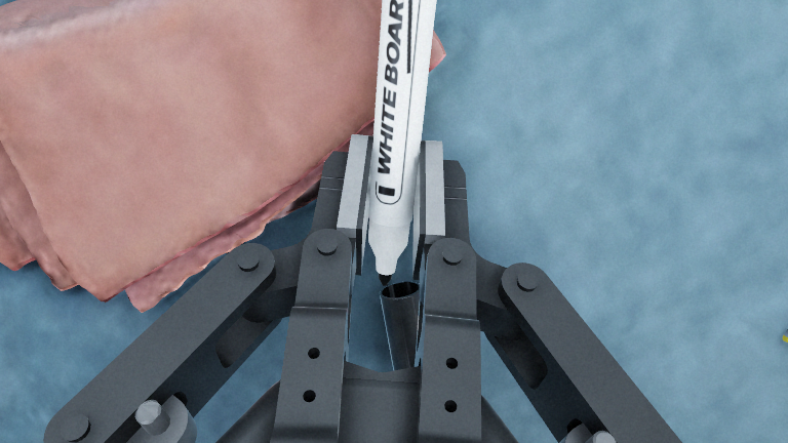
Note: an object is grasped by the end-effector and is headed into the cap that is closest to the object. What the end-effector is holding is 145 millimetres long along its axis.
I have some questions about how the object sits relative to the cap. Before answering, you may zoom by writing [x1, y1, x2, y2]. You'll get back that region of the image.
[310, 180, 440, 310]
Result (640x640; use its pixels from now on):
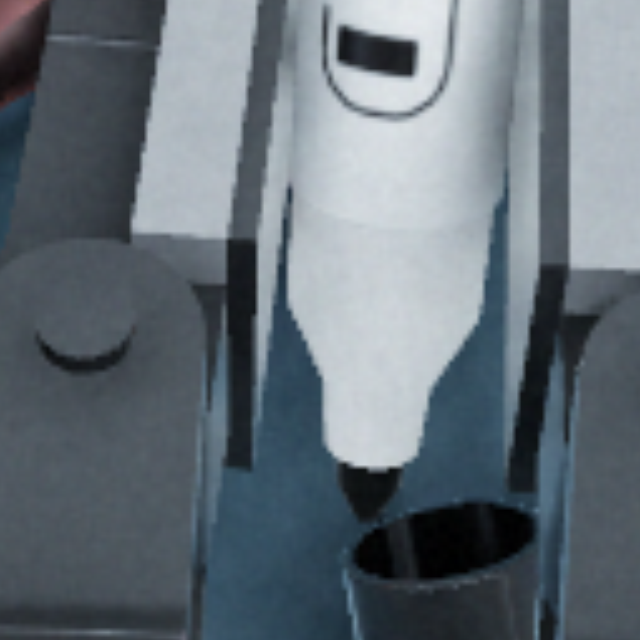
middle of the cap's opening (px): [444, 541]
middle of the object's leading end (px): [365, 515]
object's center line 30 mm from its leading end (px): [399, 124]
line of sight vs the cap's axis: 68°
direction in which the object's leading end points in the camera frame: [-0.08, 0.88, 0.47]
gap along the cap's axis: 3.5 mm
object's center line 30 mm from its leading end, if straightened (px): [288, 94]
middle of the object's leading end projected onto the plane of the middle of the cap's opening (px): [374, 563]
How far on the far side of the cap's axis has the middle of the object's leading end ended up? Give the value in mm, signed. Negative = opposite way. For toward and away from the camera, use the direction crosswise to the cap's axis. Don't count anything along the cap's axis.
-1.6
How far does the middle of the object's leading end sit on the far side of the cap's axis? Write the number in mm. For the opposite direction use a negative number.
-1.6
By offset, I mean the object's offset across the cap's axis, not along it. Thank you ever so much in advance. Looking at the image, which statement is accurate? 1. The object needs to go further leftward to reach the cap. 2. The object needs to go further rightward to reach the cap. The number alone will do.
2
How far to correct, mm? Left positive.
-5.1 mm
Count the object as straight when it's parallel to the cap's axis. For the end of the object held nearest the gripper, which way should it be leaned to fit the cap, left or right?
left
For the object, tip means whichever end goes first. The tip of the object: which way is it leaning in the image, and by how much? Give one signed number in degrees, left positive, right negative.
13°
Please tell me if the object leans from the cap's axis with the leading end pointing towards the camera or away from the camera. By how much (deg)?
away, 14°
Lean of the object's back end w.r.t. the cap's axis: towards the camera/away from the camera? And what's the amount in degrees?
towards, 14°
